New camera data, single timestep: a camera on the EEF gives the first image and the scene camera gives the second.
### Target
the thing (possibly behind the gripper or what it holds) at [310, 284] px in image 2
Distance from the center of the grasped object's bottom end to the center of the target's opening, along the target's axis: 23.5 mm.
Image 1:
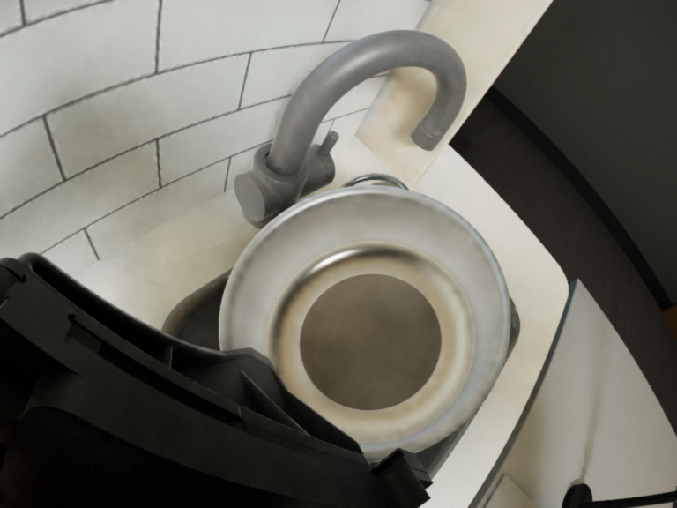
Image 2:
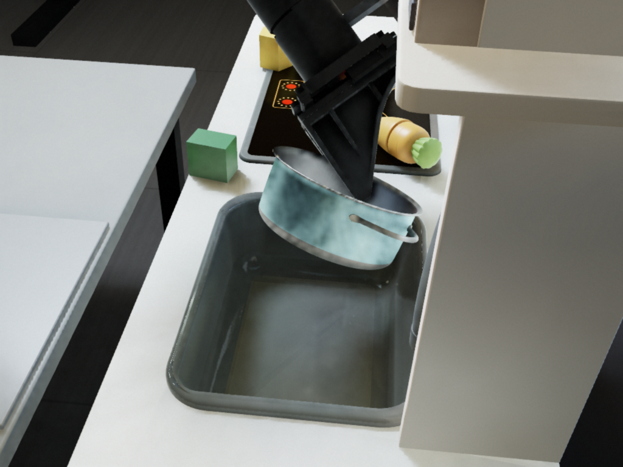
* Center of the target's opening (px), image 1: x=384, y=332
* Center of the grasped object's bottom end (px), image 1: x=369, y=338
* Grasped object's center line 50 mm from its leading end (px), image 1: x=359, y=307
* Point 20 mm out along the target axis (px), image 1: x=399, y=322
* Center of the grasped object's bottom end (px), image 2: x=322, y=241
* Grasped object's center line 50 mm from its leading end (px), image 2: x=347, y=182
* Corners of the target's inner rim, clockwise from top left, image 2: x=229, y=192, x=417, y=206, x=423, y=413, x=165, y=389
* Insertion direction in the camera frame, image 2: [-0.02, 0.79, 0.62]
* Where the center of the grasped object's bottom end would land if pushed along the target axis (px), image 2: x=321, y=264
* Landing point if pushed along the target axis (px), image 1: x=353, y=349

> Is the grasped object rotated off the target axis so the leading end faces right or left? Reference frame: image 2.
Left

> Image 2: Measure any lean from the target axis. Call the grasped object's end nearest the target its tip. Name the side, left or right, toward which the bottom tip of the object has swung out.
left

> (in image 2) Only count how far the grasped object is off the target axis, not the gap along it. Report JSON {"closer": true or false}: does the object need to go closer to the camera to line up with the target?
{"closer": true}

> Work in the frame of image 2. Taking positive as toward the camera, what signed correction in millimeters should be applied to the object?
+24 mm

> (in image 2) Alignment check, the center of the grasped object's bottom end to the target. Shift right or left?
Left

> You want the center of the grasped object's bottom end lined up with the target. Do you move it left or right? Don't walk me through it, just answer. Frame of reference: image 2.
Left

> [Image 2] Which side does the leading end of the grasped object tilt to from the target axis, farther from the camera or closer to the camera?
Closer

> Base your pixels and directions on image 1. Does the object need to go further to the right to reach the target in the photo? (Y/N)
Y

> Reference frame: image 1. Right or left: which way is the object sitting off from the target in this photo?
left
